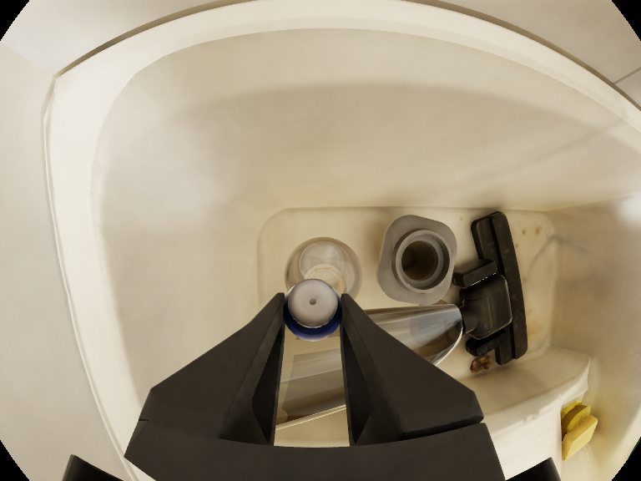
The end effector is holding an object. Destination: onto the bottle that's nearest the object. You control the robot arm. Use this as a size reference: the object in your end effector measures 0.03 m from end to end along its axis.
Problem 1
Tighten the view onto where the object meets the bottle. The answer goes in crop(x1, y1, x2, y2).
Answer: crop(230, 240, 370, 380)
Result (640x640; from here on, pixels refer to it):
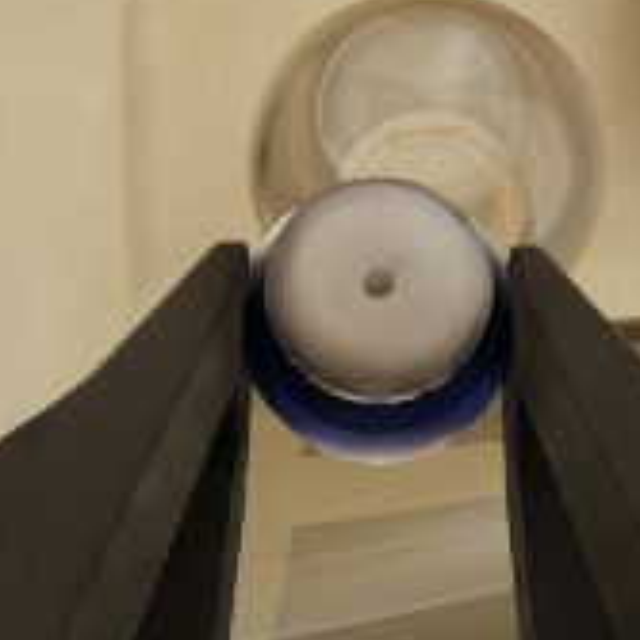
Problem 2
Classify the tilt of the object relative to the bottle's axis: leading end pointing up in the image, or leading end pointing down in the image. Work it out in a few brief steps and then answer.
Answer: Leading end at [377, 338]
30 mm back along its center line: [378, 283]
If it were straight, that would be at [365, 433]
The difference has a component of 142.3 px up in the image
At about 11.94 px/mm, that's 142.3 / 11.94 = 11.9 mm
Its tail end leans asin(11.9 / 30) = 23° that way, so its leading end points down in the image
Answer: down
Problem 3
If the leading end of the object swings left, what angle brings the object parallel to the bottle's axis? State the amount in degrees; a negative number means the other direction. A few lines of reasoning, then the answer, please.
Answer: Leading end at [377, 338]
30 mm back along its center line: [378, 283]
If it were straight, that would be at [365, 433]
The difference has a component of 12.8 px right
At about 12.67 px/mm, that's 12.8 / 12.67 = 1.0 mm
Its tail end leans asin(1.0 / 30) = 2° that way, so its leading end points left
Answer: -2
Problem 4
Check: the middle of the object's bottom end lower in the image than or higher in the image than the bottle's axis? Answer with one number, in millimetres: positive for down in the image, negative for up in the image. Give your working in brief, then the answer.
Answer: Leading end at [377, 338], bottle at [430, 221]
Gap along the axis ≈ 15.8 mm
Pushed straight on, it lands at [381, 303]
Its miss has a component of 81.8 px down in the image
Scale that way ≈ 8.37 px/mm
Offset = 81.8 / 8.37 = 9.8 mm
Answer: +9.8
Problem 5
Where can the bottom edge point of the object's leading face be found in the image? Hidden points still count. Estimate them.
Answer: [378, 463]
